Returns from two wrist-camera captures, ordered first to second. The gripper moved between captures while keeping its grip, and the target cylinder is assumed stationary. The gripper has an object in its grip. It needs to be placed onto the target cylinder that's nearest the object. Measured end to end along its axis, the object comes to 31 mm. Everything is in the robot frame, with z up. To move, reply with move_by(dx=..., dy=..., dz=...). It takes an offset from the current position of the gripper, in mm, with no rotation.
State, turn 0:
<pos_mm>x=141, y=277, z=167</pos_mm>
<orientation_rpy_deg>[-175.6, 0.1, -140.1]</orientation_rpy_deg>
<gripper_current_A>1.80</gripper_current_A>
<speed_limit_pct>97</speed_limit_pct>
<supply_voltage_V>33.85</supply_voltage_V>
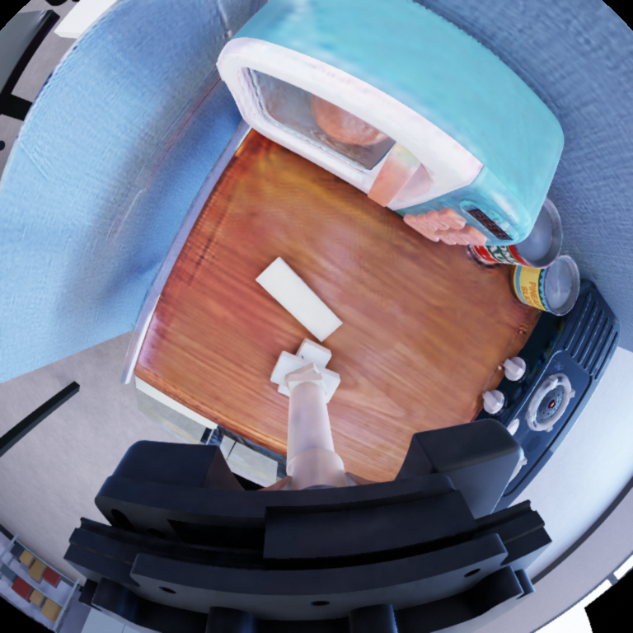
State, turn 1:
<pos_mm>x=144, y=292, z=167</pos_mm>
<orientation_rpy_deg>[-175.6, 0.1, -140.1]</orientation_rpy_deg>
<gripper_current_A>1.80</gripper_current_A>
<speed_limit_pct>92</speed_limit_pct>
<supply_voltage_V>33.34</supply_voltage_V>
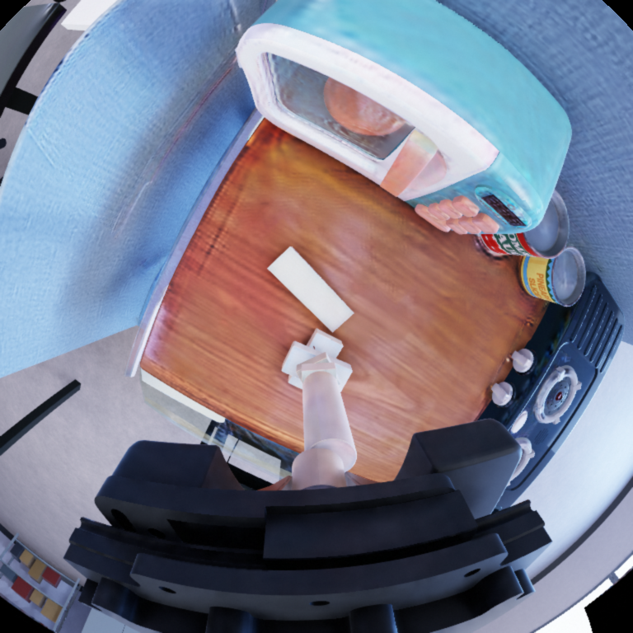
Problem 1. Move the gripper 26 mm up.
move_by(dx=0, dy=0, dz=26)

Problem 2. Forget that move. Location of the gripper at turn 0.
x=141, y=277, z=167
